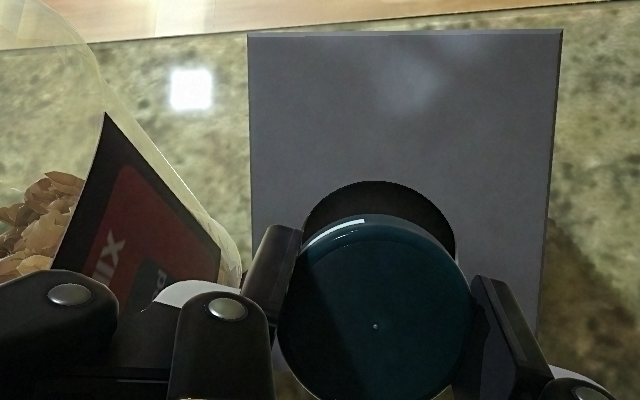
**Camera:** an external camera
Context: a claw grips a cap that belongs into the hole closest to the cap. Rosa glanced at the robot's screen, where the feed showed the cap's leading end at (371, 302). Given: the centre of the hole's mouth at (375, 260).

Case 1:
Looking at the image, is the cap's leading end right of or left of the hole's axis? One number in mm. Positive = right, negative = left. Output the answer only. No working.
0.7
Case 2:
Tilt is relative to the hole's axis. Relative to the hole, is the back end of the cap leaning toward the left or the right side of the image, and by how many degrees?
Toward the right side, 6 degrees
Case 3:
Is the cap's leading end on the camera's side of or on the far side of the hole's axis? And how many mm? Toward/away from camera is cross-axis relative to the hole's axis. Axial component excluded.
Far side, 0.5 mm
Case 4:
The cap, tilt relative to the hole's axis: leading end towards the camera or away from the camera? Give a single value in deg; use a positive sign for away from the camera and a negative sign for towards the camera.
3
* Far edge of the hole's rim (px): (363, 334)
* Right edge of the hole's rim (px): (457, 274)
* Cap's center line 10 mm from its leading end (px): (374, 318)
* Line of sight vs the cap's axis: 20 degrees
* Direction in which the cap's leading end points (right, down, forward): [0.04, -0.16, 0.99]
